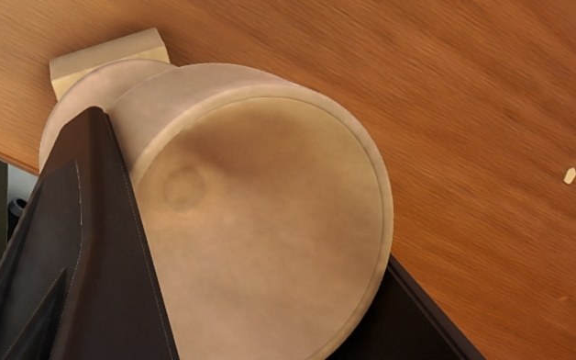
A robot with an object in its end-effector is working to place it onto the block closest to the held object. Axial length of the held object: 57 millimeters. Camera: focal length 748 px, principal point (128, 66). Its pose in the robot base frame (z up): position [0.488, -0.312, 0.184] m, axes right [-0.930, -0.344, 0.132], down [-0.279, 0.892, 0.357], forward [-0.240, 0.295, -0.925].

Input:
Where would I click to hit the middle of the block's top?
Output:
(124, 114)

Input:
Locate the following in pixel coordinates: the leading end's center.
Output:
(132, 152)

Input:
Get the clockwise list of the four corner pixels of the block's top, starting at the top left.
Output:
(49, 80), (166, 44), (194, 145), (84, 180)

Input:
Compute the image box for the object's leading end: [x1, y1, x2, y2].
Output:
[38, 57, 218, 246]

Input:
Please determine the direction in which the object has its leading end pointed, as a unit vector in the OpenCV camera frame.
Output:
[-0.32, -0.12, 0.94]

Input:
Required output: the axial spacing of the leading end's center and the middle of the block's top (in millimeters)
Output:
26

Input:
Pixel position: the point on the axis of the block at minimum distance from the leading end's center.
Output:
(138, 163)

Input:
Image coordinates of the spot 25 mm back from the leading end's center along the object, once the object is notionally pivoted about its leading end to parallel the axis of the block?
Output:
(150, 215)

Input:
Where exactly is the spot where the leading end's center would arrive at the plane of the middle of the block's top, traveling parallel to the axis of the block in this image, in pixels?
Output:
(118, 104)

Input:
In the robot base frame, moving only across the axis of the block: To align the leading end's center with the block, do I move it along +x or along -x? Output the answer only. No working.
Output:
-x

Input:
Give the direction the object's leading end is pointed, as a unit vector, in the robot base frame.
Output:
[0.10, 0.28, -0.96]

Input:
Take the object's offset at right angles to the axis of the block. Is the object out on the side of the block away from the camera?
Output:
No

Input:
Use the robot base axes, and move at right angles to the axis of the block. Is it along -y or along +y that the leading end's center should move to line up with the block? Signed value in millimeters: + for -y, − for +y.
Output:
-2

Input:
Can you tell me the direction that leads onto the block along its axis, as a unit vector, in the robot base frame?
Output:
[0.00, 0.00, -1.00]

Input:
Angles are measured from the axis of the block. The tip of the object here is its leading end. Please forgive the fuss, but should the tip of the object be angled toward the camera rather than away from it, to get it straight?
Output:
Yes

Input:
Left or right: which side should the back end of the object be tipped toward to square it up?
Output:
Left

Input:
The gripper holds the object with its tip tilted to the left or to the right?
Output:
The tip is tilted to the left.

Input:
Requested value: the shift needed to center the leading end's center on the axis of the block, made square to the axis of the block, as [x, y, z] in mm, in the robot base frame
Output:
[-2.3, 2.0, 0.0]

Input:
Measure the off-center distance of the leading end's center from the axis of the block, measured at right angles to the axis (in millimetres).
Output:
3
